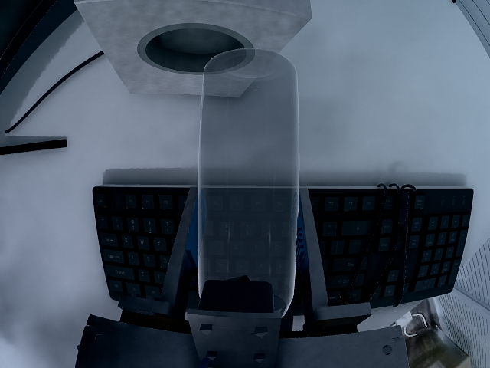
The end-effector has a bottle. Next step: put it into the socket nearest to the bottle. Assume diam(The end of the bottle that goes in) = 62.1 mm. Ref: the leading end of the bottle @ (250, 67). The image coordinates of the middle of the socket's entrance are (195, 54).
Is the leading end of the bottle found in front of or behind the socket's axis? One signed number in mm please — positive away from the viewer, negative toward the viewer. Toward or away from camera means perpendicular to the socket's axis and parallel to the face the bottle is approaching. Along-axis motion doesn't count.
12.1
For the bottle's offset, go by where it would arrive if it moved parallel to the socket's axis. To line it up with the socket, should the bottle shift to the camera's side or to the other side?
the camera's side
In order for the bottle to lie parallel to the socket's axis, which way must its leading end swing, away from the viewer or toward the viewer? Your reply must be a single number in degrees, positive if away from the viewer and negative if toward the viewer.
-3
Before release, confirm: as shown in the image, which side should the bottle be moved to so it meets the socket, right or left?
Left
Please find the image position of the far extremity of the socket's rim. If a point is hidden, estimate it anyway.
(199, 72)
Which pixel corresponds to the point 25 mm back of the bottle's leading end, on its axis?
(249, 101)
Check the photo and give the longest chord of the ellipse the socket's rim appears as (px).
101 px
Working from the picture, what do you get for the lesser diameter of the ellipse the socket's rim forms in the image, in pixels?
44 px
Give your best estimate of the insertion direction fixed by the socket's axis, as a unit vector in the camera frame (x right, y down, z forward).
[0.02, -1.00, -0.06]
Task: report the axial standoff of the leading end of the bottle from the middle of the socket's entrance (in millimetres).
3.3 mm
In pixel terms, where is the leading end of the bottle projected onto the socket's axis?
(195, 58)
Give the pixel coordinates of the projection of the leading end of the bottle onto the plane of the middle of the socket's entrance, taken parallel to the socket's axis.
(250, 63)
